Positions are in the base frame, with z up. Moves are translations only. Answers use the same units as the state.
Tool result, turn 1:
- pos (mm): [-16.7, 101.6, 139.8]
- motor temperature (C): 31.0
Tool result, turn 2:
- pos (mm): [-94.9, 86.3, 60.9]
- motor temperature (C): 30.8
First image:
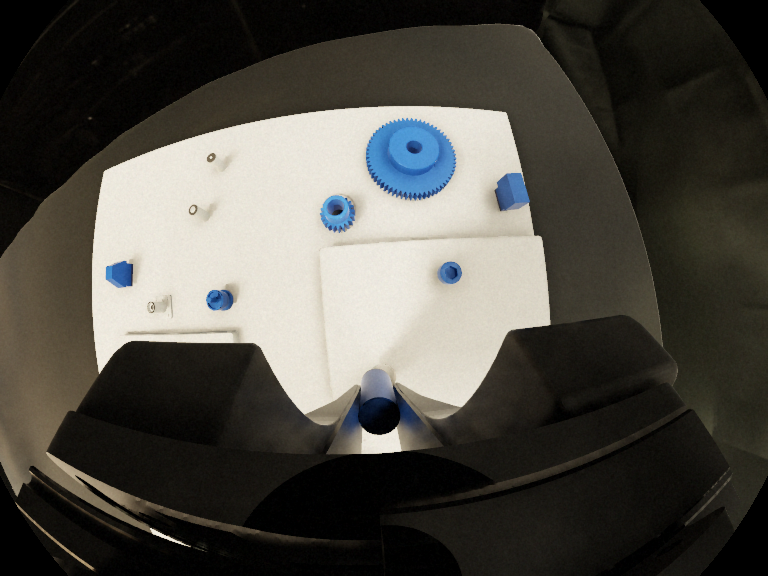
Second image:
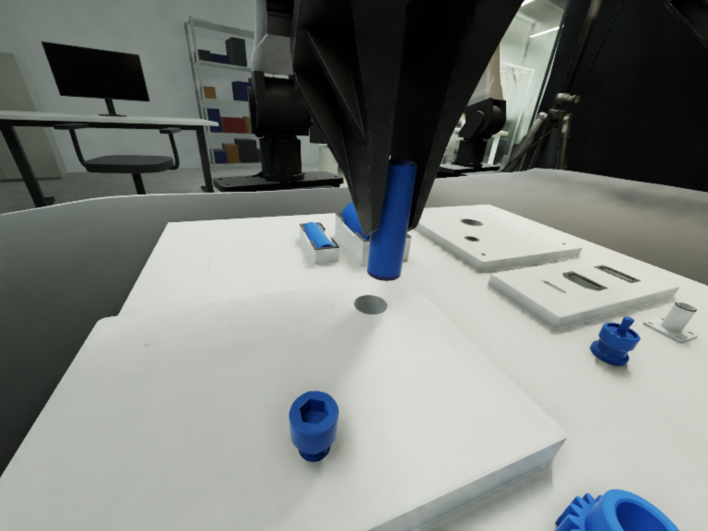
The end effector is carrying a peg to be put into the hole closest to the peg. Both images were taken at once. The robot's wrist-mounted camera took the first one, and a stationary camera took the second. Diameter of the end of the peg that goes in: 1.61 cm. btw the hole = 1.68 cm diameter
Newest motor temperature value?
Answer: 30.8 C
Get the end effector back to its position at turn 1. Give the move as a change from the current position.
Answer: [78.2, 15.3, 78.9]
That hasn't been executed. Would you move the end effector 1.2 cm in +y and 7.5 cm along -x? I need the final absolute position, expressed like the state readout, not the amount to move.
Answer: [-169.9, 98.3, 60.9]
